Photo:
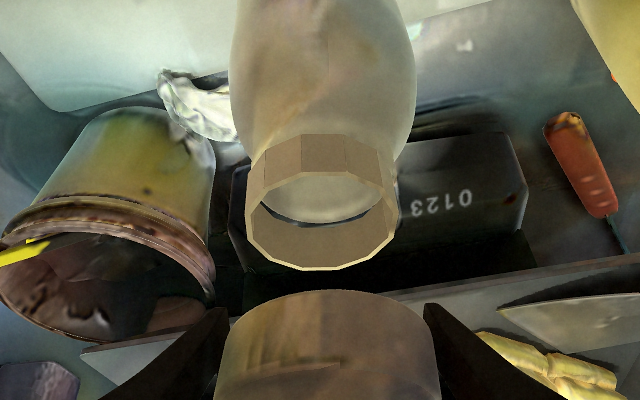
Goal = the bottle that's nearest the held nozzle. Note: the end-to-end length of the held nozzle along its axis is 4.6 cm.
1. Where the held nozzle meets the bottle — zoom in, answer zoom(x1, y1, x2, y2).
zoom(110, 50, 460, 400)
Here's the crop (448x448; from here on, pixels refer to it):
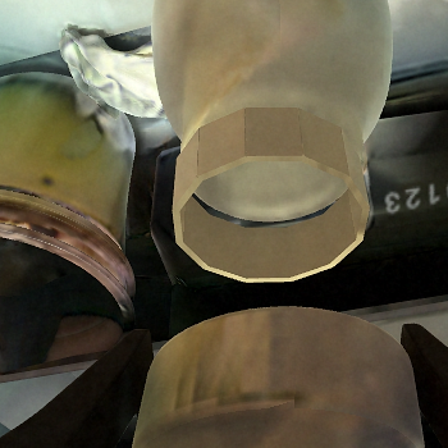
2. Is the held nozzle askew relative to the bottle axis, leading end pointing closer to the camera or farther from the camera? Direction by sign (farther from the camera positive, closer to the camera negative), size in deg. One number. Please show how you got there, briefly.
Leading end at [279, 377]
10 mm back along its center line: [281, 433]
If it were straight, that would be at [282, 435]
The difference has a component of 2.4 px closer to the camera
At about 2.57 px/mm, that's 2.4 / 2.57 = 0.9 mm
Its back end leans asin(0.9 / 10) = 5° that way, so its leading end points farther from the camera
Answer: +5
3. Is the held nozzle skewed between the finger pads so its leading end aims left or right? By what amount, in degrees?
left, 1 degree
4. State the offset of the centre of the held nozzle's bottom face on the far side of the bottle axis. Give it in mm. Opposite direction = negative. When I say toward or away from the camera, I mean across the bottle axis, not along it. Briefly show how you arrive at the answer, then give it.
Leading end at [279, 377], bottle at [270, 225]
Gap along the axis ≈ 30.3 mm
Pushed straight on, it lands at [271, 238]
Its miss has a component of 12.5 px farther from the camera
Scale that way ≈ 3.2 px/mm
Offset = 12.5 / 3.2 = 3.9 mm
Answer: +3.9
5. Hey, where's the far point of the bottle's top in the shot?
[274, 282]
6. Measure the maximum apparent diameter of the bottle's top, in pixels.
197 px
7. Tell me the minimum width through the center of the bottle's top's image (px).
127 px
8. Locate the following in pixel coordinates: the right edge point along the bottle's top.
[368, 220]
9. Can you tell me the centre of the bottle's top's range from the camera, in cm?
12.6 cm
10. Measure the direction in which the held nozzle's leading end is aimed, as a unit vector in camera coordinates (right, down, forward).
[-0.02, -0.66, 0.75]
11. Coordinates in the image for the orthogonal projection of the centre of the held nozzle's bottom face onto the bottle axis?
[278, 366]
